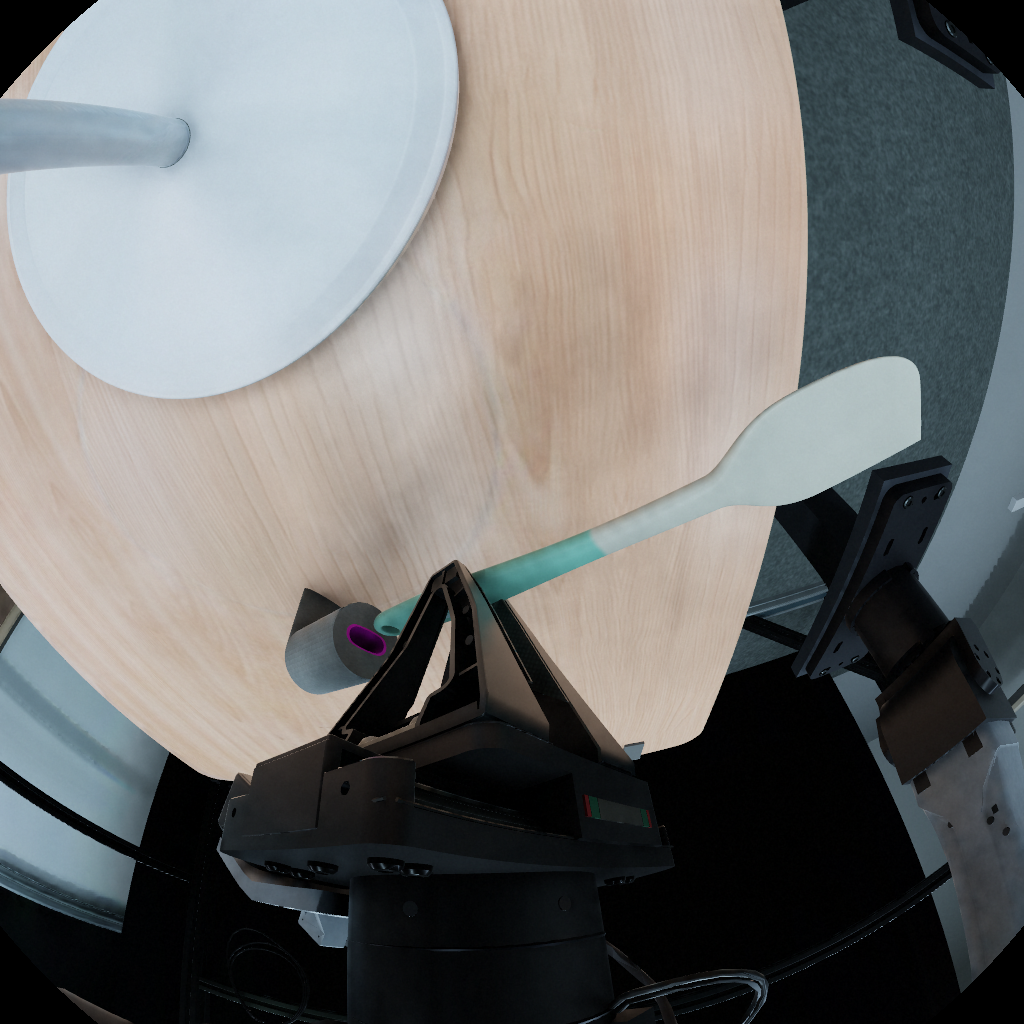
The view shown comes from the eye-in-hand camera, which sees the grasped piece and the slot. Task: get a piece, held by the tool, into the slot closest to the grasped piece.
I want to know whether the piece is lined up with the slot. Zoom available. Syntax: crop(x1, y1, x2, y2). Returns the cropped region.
crop(310, 560, 420, 670)
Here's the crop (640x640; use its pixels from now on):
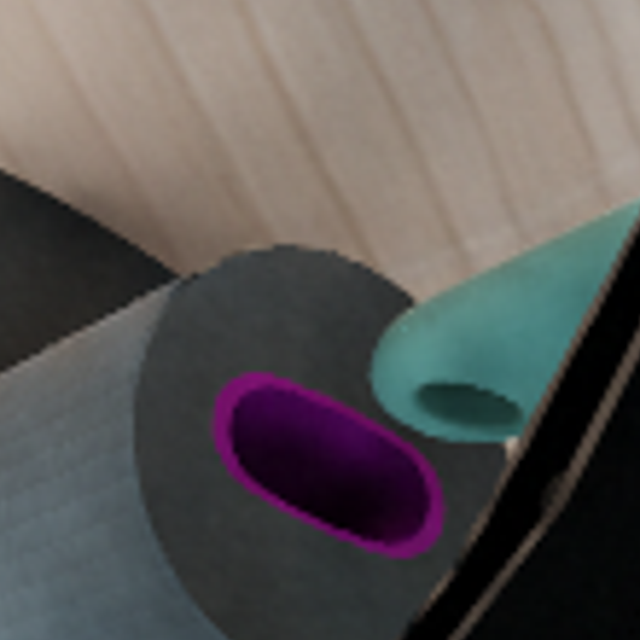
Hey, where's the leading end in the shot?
(405, 398)
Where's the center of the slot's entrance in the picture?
(331, 466)
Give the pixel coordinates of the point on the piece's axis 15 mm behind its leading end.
(535, 349)
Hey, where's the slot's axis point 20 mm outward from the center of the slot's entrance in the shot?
(492, 400)
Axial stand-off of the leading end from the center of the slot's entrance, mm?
8.2 mm
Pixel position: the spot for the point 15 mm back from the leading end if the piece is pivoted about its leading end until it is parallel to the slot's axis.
(531, 344)
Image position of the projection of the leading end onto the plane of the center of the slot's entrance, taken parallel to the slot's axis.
(342, 425)
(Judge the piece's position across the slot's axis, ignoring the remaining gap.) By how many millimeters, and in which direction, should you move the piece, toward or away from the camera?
2.6 mm toward the camera
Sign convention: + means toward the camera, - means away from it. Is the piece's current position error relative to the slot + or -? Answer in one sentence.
The error is -.
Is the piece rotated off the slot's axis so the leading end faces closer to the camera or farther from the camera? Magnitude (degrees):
0°
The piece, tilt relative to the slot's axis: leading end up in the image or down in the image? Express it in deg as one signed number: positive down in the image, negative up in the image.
-2
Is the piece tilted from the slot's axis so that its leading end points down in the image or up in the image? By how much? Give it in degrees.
up, 2°
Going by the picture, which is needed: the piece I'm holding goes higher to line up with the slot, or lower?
lower
